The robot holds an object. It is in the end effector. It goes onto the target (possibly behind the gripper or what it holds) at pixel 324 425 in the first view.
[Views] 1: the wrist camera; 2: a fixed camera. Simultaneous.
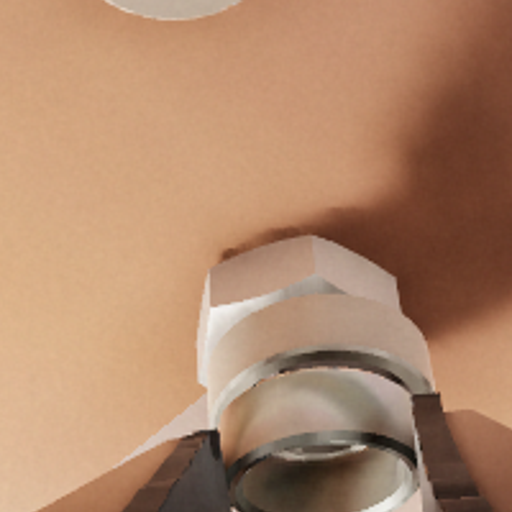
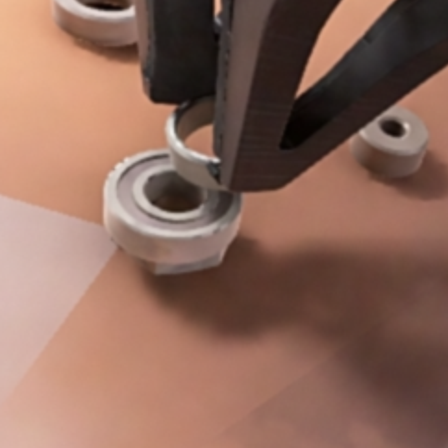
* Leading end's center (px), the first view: [317, 416]
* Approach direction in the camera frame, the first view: [-0.08, -0.68, 0.73]
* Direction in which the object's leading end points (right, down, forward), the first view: [-0.09, -0.79, 0.61]
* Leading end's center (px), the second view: [225, 154]
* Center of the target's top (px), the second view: [176, 190]
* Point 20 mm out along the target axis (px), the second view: [185, 100]
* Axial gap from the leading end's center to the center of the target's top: 5.7 mm
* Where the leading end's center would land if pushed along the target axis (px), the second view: [222, 176]
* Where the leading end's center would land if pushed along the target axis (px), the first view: [313, 367]

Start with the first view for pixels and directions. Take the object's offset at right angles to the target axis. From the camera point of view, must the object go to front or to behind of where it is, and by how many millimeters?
To behind, 8.3 mm

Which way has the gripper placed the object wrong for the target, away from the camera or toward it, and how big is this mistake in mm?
Toward the camera, 8.3 mm.

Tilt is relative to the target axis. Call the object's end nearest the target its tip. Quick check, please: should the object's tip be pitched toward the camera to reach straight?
No

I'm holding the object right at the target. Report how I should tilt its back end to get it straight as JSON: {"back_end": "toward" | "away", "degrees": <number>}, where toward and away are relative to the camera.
{"back_end": "toward", "degrees": 9.5}

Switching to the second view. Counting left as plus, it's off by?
-7.0 mm

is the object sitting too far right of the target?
yes

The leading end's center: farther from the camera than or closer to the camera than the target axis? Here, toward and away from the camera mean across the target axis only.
Farther

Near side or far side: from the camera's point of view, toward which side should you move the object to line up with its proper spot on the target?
Near side
